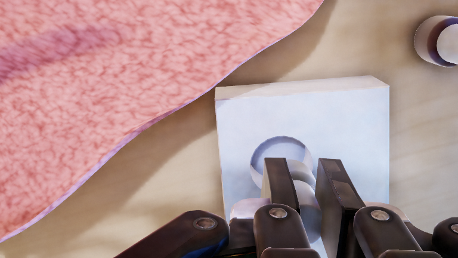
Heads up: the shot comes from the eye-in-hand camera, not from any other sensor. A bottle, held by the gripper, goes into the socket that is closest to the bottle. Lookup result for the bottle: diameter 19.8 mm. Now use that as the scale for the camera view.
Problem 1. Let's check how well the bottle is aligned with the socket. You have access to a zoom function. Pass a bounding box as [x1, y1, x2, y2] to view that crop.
[180, 78, 360, 258]
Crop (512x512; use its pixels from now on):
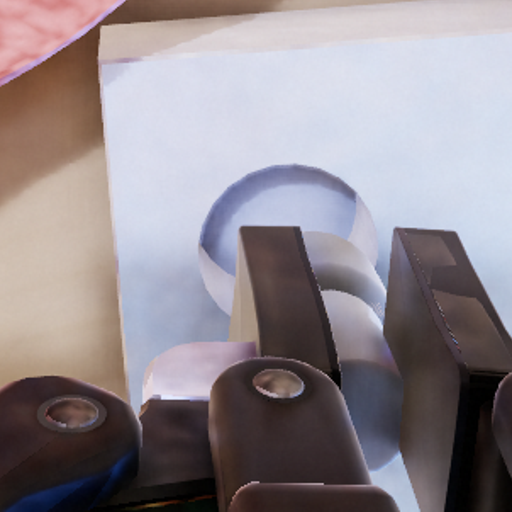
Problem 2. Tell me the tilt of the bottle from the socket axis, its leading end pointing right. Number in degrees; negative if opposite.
0
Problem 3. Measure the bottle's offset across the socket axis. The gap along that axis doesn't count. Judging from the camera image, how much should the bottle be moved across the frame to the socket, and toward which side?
0.7 mm toward the left
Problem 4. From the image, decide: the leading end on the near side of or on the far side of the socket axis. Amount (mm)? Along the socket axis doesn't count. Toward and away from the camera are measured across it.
6.6 mm to the far side
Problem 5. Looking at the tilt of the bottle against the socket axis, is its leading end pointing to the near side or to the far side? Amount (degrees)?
1 degree to the far side
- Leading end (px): (308, 295)
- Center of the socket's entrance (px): (287, 250)
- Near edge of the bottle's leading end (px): (287, 231)
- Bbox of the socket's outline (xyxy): [197, 163, 377, 335]
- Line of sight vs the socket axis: 20 degrees
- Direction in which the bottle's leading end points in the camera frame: [-0.01, -0.23, 0.97]
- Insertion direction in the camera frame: [-0.01, -0.26, 0.97]
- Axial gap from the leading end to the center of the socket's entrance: 1.9 mm
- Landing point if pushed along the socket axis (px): (306, 290)
